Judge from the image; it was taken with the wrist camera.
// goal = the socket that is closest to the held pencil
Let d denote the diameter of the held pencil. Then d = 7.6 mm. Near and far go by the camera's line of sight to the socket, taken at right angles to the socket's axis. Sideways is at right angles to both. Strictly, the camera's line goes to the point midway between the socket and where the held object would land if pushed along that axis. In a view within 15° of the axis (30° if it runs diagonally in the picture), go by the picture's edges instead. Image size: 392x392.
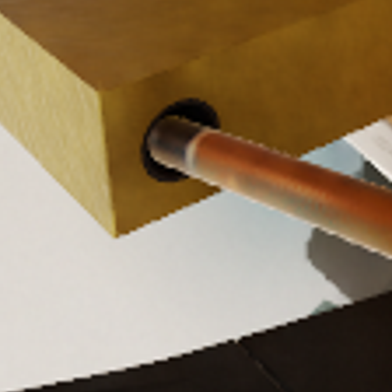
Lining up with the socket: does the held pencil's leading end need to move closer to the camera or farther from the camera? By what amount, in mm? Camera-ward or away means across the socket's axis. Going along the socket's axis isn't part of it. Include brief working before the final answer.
Leading end at x=163, y=137, socket at x=181, y=140
Gap along the axis ≈ 2.8 mm
Pushed straight in, it lands at x=155, y=130
Its miss has a component of 26.9 px closer to the camera
Scale that way ≈ 4.72 px/mm
Offset = 26.9 / 4.72 = 5.7 mm
So: 5.7 mm farther
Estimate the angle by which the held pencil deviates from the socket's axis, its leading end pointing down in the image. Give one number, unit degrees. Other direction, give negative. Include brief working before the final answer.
Leading end at x=163, y=137
30 mm back along its center line: x=278, y=180
If it were straight, that would be at x=270, y=222
The difference has a component of 38.1 px up in the image
At about 7.42 px/mm, that's 38.1 / 7.42 = 5.1 mm
Its rear end leans asin(5.1 / 30) = 10° that way, so its leading end points down in the image
So: 10
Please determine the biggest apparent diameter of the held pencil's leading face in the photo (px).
47
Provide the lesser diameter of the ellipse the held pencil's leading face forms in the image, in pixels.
38
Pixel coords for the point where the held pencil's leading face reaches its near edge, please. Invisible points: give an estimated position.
x=148, y=125
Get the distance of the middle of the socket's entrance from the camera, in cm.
18.5 cm
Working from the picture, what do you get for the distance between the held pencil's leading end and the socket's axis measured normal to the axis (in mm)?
5.9
